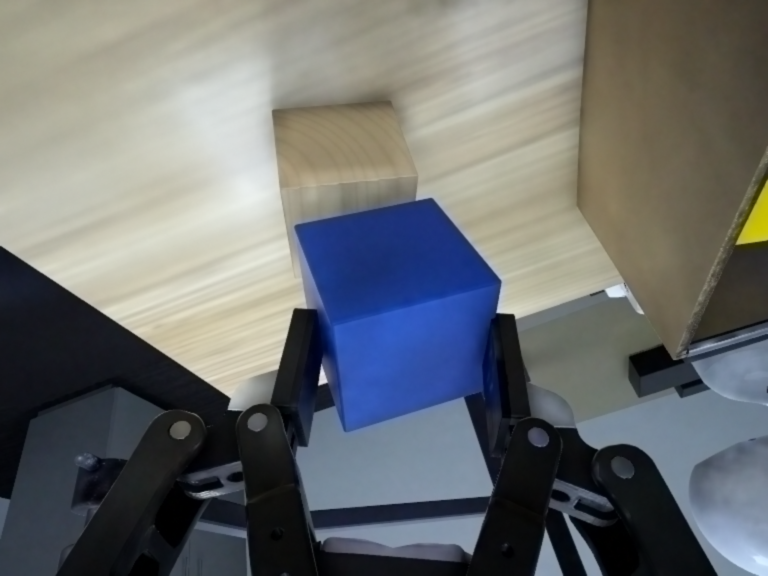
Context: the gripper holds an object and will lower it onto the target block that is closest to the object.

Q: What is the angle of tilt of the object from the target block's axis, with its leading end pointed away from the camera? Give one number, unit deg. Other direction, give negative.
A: 10.6

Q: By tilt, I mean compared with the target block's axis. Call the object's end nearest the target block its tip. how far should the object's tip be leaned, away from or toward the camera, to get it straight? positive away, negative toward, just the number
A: -10.6°

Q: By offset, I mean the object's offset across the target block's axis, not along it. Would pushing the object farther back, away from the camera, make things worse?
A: Yes

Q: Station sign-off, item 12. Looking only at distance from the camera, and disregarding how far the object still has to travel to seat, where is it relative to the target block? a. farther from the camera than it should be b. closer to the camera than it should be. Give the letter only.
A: a

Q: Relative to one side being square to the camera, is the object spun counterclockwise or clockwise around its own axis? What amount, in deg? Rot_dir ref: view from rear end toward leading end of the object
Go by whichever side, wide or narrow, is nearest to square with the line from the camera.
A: clockwise, 19.4°

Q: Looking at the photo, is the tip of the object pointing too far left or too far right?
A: It's pointing too far left.
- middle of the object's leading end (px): (368, 267)
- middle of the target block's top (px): (351, 231)
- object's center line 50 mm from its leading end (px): (417, 360)
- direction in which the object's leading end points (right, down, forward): [-0.33, -0.61, 0.72]
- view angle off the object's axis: 40.8°
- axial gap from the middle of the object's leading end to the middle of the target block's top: 19 mm
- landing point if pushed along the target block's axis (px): (359, 231)
